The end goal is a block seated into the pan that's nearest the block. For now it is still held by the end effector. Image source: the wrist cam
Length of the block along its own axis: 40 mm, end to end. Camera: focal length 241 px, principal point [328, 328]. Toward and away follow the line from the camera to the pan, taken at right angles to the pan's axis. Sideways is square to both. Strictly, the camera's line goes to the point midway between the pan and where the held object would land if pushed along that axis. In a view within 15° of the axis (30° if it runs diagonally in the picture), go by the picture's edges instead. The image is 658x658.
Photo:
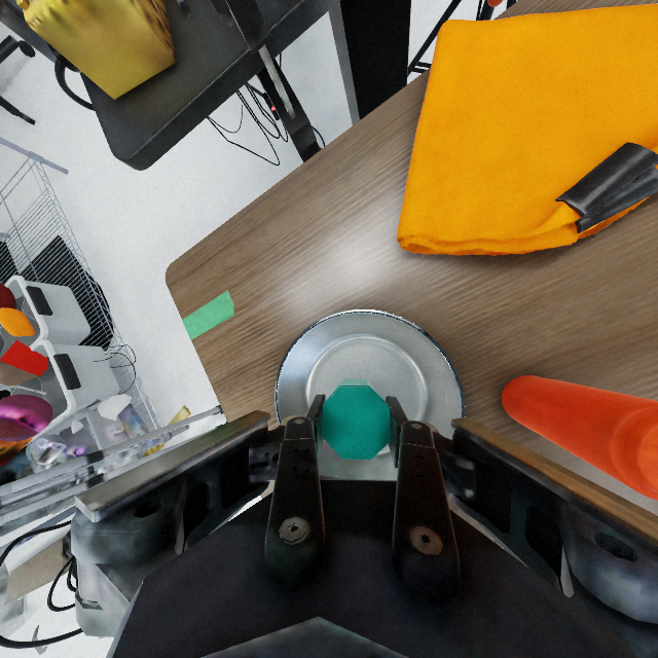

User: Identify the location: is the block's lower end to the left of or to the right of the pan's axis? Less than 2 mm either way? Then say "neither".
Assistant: left

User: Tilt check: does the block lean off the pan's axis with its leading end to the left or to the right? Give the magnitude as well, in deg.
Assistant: 5 deg left

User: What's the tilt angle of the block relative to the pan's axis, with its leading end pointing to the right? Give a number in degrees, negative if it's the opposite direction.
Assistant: -5

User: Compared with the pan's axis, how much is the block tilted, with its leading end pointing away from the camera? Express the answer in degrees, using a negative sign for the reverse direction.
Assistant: +9

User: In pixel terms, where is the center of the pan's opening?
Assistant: [360, 403]

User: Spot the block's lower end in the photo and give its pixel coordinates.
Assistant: [355, 405]

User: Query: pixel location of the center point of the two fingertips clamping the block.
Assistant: [355, 410]

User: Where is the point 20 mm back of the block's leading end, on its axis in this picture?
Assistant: [355, 412]

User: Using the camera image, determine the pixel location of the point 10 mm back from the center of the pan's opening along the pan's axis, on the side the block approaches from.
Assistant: [358, 408]

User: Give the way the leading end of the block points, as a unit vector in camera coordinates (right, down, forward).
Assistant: [0.10, 0.10, 0.99]

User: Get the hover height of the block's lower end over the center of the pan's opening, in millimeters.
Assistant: 8.8

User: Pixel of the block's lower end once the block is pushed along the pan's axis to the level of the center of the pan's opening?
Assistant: [357, 402]

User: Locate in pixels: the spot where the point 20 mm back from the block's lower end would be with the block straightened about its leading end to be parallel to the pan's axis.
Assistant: [350, 416]
